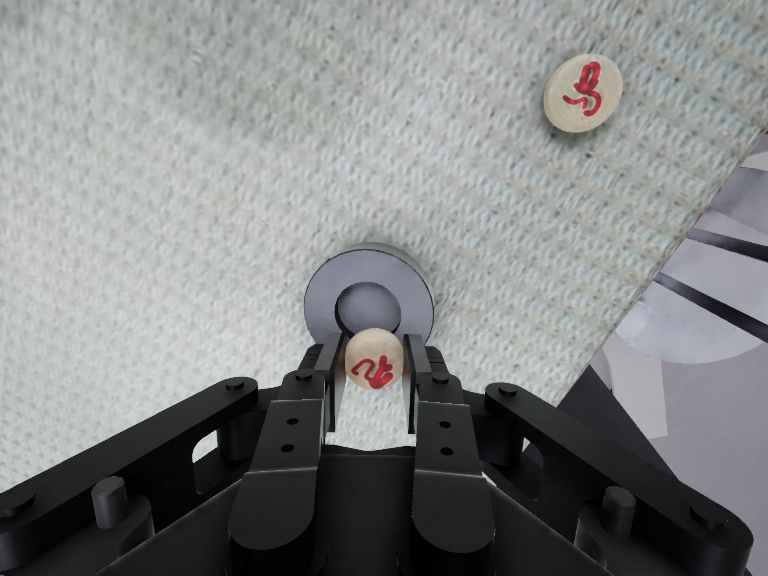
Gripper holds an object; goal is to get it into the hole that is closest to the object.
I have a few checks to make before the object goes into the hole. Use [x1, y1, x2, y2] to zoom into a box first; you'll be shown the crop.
[250, 200, 460, 410]
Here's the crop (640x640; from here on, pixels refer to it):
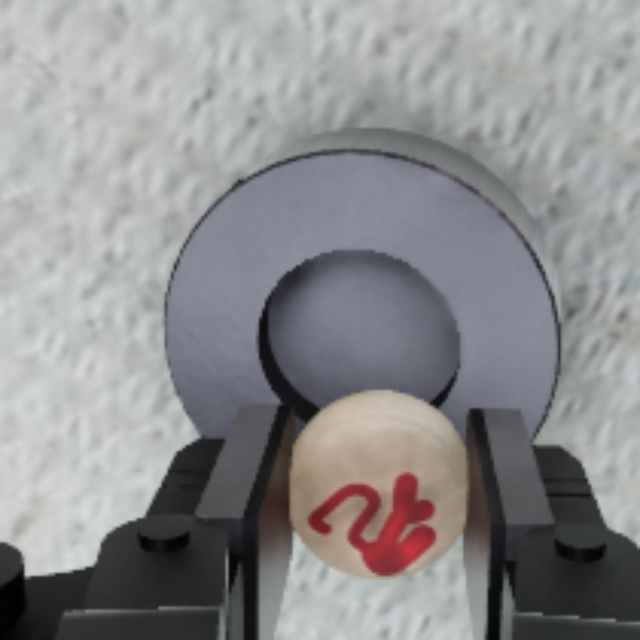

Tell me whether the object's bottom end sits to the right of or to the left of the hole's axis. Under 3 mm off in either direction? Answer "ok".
right

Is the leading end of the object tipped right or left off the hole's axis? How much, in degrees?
left, 7°

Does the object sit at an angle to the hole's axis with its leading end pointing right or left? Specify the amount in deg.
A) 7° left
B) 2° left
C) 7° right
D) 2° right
A

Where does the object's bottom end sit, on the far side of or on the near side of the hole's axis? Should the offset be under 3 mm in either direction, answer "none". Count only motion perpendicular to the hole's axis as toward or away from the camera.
far side

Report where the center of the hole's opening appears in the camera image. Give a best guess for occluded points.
(358, 347)

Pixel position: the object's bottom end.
(380, 465)

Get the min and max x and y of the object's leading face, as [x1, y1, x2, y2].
[294, 386, 466, 540]

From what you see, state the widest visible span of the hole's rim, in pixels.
206 px

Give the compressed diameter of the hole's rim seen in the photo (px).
187 px

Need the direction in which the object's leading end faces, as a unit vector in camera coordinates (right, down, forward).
[0.00, -0.33, 0.94]

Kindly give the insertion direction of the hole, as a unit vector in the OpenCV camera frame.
[0.12, -0.31, 0.94]

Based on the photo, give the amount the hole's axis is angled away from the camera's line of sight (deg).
24°

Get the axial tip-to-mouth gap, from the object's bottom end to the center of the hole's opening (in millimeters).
7.4 mm

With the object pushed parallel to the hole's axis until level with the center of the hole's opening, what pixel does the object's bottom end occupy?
(387, 441)
